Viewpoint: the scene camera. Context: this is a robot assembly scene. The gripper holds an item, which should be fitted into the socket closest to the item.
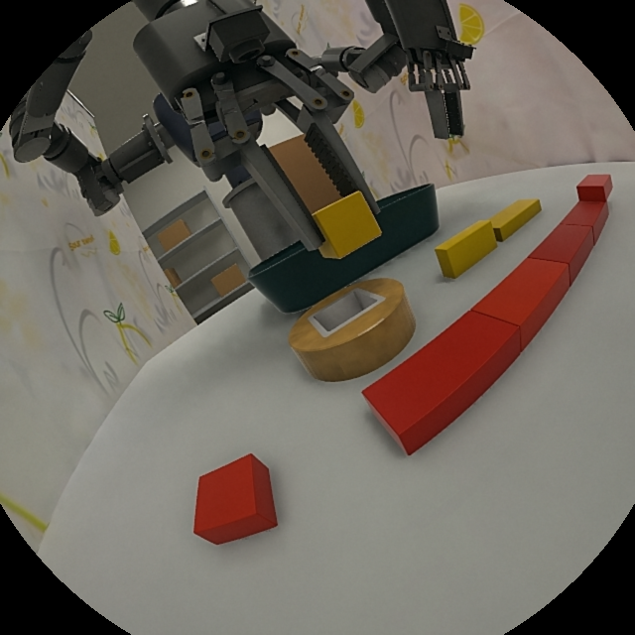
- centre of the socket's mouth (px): [343, 309]
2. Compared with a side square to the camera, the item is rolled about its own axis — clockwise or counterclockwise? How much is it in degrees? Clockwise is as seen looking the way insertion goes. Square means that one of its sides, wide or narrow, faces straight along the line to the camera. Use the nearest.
counterclockwise, 20°
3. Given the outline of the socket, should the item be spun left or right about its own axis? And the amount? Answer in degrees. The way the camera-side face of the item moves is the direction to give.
0°
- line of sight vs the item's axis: 81°
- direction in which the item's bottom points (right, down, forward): [0.48, 0.81, 0.34]
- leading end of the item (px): [351, 246]
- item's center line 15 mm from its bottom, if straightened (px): [339, 223]
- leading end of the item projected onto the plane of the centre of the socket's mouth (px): [371, 288]
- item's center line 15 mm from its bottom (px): [339, 223]
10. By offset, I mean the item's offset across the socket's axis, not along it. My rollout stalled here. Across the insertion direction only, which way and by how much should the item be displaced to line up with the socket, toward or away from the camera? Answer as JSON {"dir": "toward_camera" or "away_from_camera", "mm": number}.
{"dir": "toward_camera", "mm": 10.0}
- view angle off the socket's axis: 69°
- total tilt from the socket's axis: 1°
